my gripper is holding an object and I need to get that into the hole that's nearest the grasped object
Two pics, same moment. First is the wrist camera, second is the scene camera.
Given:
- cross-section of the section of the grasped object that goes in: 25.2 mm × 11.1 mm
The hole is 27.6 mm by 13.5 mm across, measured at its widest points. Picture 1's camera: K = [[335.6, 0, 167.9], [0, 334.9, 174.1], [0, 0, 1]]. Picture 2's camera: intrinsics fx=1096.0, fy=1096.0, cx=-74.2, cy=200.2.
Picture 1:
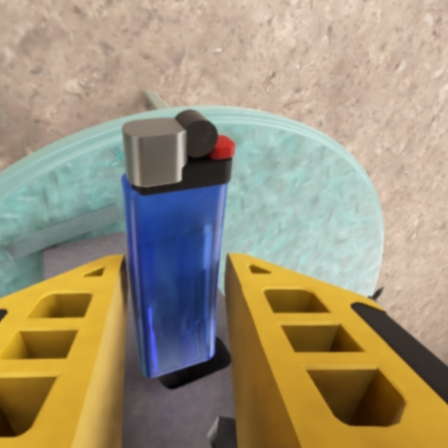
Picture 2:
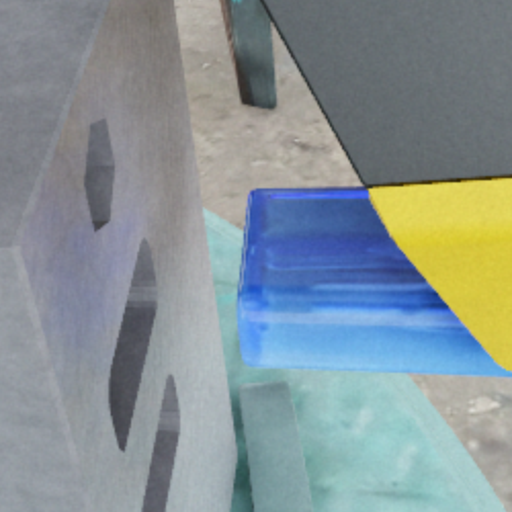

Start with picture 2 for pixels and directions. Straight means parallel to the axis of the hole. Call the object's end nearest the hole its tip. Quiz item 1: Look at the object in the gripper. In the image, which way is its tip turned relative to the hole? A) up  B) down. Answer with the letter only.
B

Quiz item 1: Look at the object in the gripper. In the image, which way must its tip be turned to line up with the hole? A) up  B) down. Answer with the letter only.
A

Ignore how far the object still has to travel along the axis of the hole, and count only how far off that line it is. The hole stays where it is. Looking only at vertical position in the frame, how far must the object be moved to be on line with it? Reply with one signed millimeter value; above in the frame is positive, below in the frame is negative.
-8.4 mm

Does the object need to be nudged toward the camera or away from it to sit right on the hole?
Toward it

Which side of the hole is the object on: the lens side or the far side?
the far side
